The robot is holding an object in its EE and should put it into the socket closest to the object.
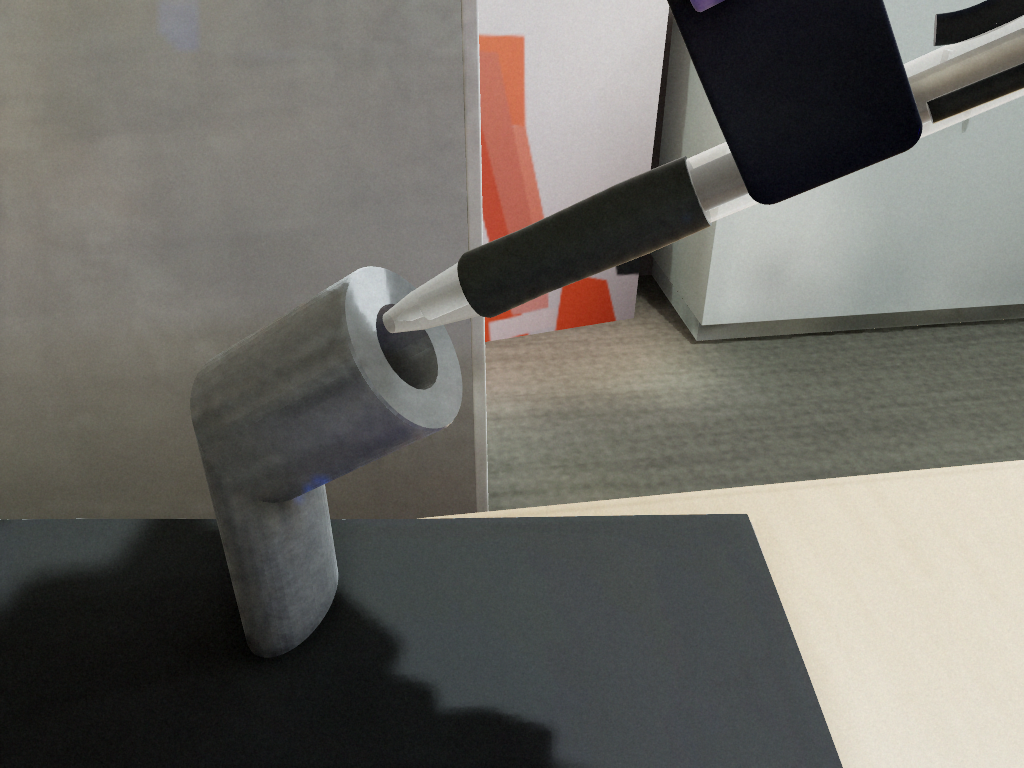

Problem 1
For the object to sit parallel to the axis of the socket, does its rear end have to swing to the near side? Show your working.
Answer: Leading end at [389, 323]
50 mm back along its center line: [665, 205]
If it were straight, that would be at [649, 178]
The difference has a component of 3.1 px to the far side
At about 1.36 px/mm, that's 3.1 / 1.36 = 2.3 mm
Its rear end leans asin(2.3 / 50) = 3° that way, so its leading end points to the near side
=> yes
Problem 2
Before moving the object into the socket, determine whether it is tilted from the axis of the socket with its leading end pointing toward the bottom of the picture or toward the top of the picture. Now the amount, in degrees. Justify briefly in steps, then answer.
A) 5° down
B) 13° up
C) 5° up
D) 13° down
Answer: Leading end at [389, 323]
50 mm back along its center line: [665, 205]
If it were straight, that would be at [649, 178]
The difference has a component of 31.3 px toward the bottom of the picture
At about 6.93 px/mm, that's 31.3 / 6.93 = 4.5 mm
Its rear end leans asin(4.5 / 50) = 5° that way, so its leading end points toward the top of the picture
=> C
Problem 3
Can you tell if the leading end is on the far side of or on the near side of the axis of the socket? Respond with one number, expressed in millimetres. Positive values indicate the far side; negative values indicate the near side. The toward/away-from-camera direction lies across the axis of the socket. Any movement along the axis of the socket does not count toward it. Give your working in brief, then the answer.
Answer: Leading end at [389, 323], socket at [408, 346]
Gap along the axis ≈ 1.9 mm
Pushed straight in, it lands at [380, 328]
Its miss has a component of 15.2 px to the near side
Scale that way ≈ 3.01 px/mm
Offset = 15.2 / 3.01 = 5.0 mm
=> -5.0
